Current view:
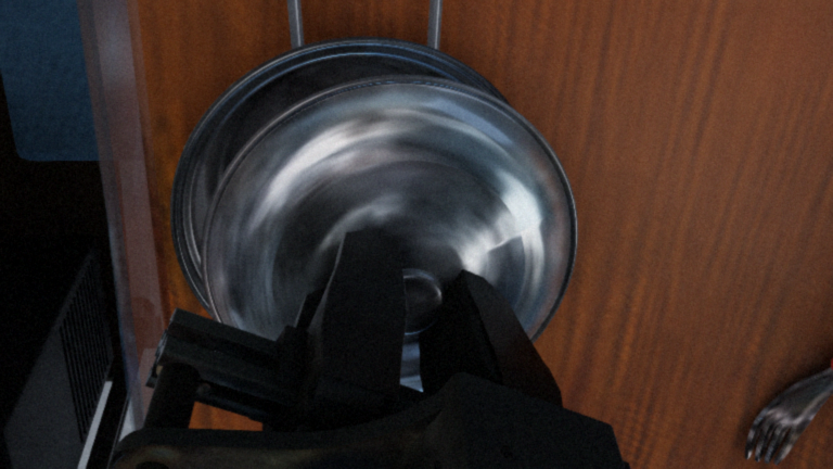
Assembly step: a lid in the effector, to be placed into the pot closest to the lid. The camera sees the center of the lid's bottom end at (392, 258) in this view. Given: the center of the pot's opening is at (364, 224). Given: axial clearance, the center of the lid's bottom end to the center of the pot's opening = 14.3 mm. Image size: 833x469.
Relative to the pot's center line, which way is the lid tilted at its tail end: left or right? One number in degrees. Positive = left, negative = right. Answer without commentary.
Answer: -1
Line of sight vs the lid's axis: 29°
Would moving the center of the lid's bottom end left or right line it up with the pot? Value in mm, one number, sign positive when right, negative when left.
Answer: -5.0
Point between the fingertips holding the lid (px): (405, 285)
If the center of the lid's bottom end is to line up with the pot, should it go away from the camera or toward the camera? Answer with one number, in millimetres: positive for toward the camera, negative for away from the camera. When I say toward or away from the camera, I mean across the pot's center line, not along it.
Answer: 4.0
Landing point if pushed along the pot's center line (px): (385, 232)
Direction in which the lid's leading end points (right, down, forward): [-0.17, -0.44, 0.88]
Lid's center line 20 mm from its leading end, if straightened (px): (404, 299)
